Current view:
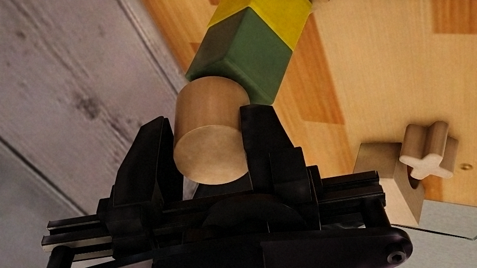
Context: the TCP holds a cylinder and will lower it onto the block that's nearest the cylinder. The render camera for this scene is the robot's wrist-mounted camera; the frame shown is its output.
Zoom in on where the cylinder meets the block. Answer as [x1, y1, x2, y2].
[100, 40, 290, 230]
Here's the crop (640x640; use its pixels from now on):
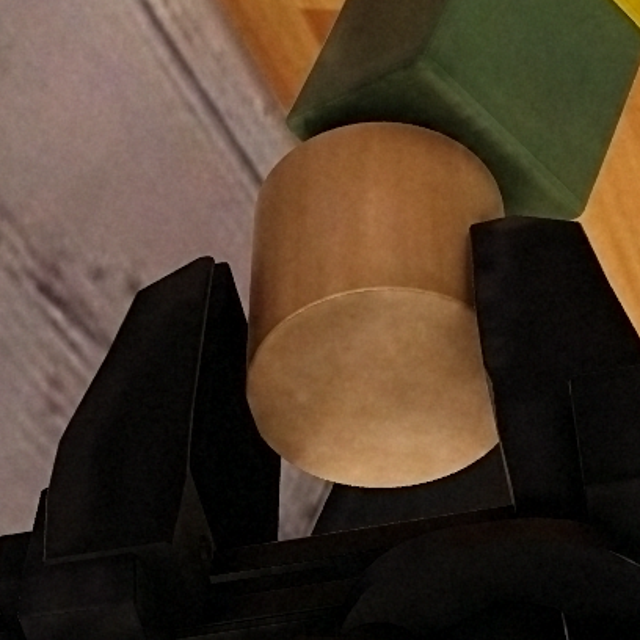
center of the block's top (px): [428, 173]
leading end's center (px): [379, 222]
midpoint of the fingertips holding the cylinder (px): [381, 310]
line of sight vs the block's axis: 57°
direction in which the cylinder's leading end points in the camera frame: [-0.06, -0.66, 0.75]
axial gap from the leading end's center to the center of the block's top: 8.0 mm
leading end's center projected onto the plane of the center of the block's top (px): [404, 168]
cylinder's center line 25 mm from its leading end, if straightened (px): [294, 403]

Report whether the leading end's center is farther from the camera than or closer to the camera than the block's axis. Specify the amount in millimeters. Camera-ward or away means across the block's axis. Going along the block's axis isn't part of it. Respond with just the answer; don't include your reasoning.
farther, 1.2 mm

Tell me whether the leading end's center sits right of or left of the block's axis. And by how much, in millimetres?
left, 2.7 mm

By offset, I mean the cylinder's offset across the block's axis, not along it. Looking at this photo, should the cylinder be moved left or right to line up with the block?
It should be moved right.

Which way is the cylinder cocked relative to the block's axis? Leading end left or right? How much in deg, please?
left, 17°

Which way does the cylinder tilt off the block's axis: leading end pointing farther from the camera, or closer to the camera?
farther

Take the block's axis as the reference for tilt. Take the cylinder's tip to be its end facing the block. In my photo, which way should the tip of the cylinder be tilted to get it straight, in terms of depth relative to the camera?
Toward the camera
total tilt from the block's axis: 29°
